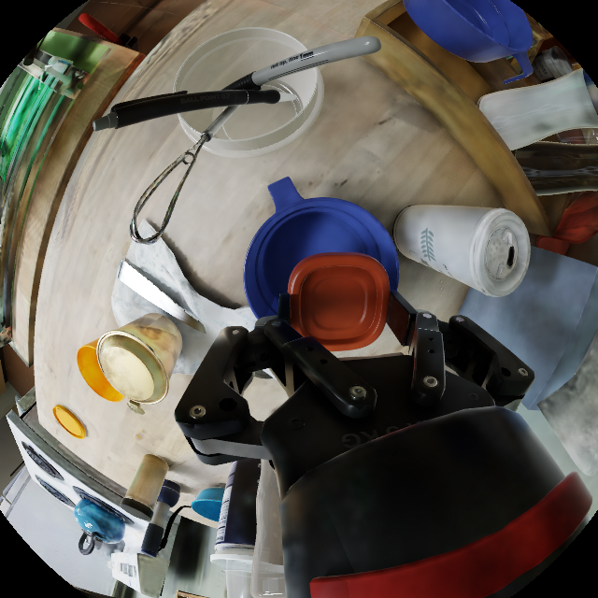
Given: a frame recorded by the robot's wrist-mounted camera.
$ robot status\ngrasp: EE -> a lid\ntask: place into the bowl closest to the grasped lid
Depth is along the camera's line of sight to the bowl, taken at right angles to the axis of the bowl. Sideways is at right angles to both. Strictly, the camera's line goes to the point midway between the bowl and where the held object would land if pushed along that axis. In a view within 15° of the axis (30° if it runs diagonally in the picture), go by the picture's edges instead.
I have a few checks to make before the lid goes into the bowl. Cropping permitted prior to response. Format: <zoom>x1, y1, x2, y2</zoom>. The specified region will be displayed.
<zoom>170, 140, 470, 440</zoom>
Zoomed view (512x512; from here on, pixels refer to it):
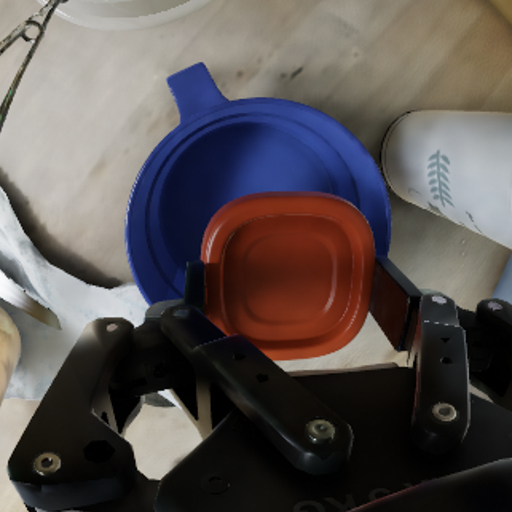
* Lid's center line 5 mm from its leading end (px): (290, 281)
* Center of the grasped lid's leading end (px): (287, 277)
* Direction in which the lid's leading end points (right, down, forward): [-0.04, -0.33, 0.94]
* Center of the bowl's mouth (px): (263, 238)
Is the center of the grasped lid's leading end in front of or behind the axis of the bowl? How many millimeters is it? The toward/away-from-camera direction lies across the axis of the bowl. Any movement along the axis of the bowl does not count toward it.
Behind, 18 mm
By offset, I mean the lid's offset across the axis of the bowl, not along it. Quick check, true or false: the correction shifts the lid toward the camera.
True
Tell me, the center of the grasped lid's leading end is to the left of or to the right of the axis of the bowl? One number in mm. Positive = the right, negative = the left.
2
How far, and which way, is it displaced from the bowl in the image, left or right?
2 mm right
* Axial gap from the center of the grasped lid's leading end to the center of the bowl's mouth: 2 mm
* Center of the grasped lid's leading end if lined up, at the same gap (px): (264, 239)
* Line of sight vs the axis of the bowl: 17°
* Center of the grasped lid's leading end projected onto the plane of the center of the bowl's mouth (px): (286, 275)
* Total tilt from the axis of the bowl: 1°
